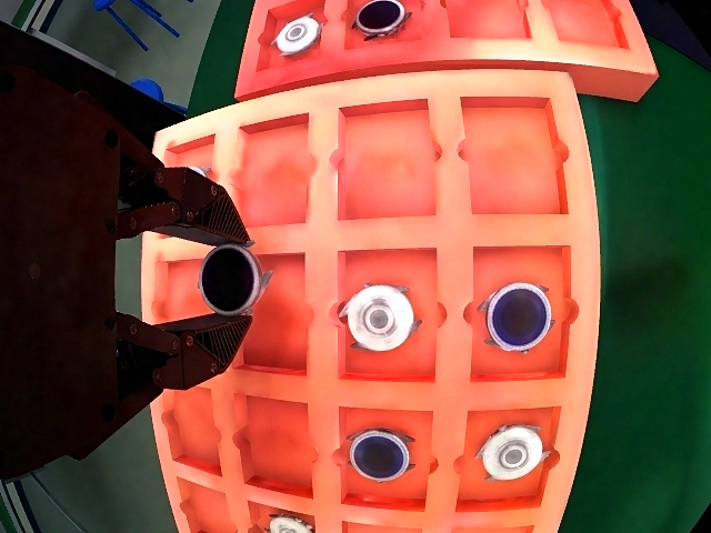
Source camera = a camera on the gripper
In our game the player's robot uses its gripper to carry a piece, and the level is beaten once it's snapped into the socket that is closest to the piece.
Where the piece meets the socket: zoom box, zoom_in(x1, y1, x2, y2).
zoom_in(150, 110, 470, 430)
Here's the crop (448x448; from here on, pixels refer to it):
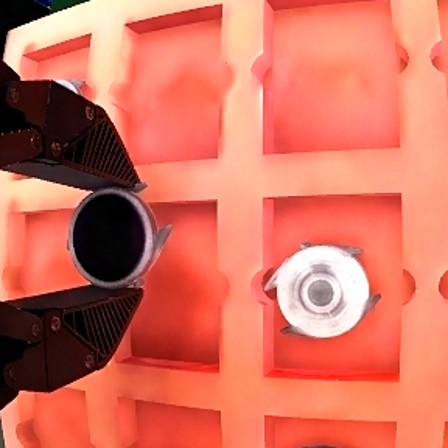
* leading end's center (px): [119, 238]
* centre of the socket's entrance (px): [161, 287]
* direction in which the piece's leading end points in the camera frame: [0.16, 0.05, 0.99]
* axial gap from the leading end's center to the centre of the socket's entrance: 29.2 mm
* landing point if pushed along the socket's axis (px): [154, 237]
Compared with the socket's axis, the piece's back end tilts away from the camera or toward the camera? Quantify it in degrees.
toward, 6.4°
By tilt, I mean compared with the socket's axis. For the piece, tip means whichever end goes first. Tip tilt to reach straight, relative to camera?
6.4° toward the camera.
